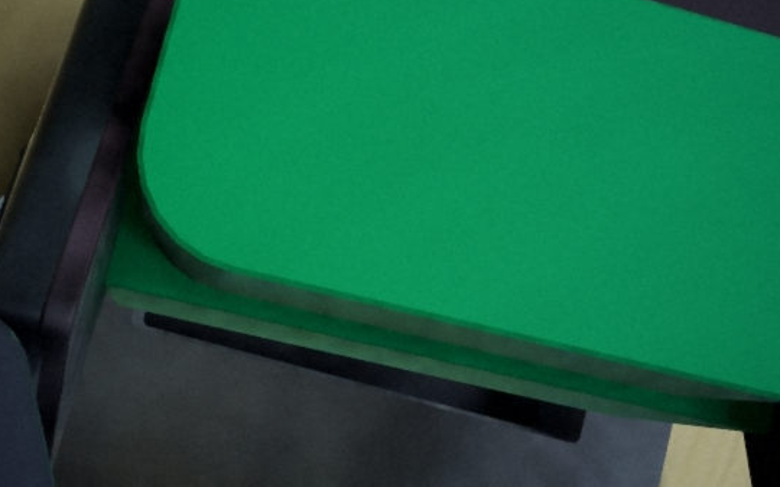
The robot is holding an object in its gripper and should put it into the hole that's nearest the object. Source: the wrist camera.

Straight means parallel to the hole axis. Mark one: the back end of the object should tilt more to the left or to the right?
left
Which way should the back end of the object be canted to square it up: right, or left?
It should be canted left.
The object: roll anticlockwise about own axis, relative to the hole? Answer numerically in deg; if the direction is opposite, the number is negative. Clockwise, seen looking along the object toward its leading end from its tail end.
2
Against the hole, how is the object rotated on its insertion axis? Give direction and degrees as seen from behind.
Anticlockwise 2°
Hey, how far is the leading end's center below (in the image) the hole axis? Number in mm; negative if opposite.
-3
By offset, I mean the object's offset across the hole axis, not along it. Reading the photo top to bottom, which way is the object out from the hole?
Toward the top
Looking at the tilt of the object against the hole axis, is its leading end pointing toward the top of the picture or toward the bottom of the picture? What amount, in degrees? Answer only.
down, 2°
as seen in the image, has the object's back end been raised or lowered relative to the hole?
it's been raised.
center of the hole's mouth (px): [390, 270]
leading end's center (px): [404, 235]
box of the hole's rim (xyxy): [129, 94, 630, 444]
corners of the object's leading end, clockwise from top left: [181, 48], [663, 175], [622, 418], [111, 303]
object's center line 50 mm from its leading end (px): [526, 171]
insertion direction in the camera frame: [-0.17, 0.14, 0.97]
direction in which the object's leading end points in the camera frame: [-0.22, 0.18, 0.96]
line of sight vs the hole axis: 8°
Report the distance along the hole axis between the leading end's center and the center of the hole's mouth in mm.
Can't tell exactly from nearly end-on: probably 13 to 31 mm. A look from the side would settle it.
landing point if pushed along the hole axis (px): [378, 247]
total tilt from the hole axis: 4°
